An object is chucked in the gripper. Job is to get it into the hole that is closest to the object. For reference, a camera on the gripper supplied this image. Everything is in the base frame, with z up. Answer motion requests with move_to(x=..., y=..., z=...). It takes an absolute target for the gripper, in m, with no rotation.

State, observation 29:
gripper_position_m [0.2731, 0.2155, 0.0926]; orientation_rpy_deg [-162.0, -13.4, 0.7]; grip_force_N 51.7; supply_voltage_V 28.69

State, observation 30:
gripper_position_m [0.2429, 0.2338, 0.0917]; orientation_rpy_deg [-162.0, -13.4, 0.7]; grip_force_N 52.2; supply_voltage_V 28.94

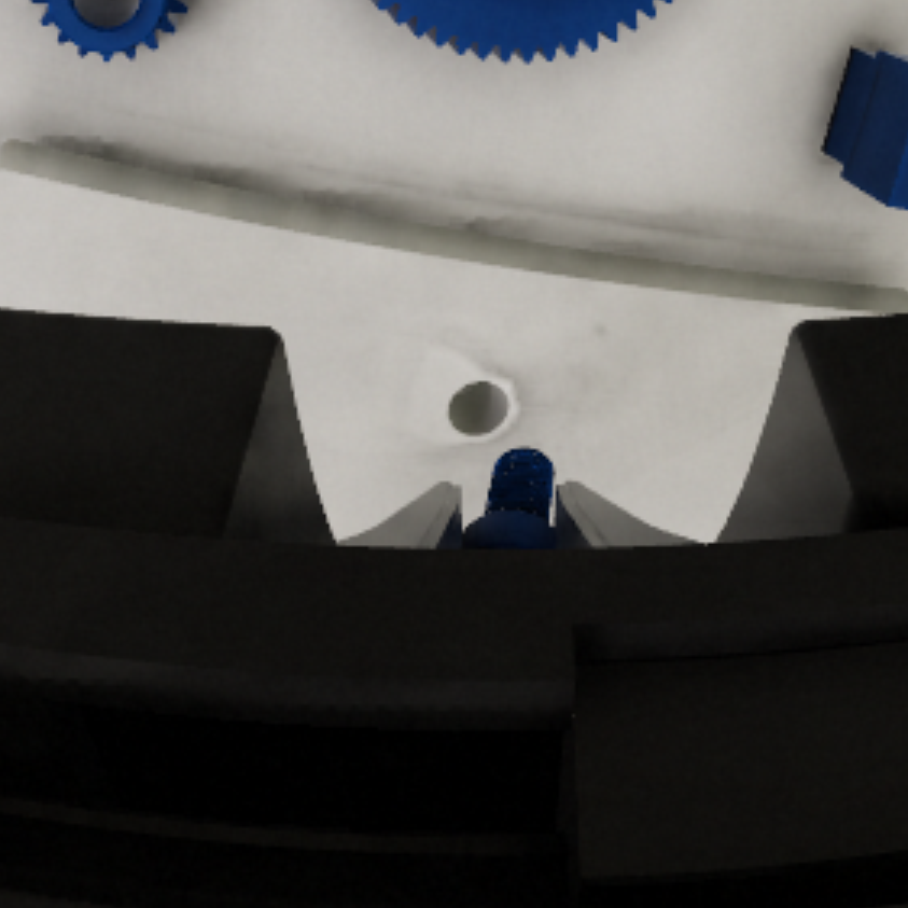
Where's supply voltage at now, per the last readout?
28.94 V
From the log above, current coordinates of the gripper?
[0.2429, 0.2338, 0.0917]
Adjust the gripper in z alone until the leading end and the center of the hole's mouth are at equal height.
move_to(x=0.2429, y=0.2338, z=0.0728)
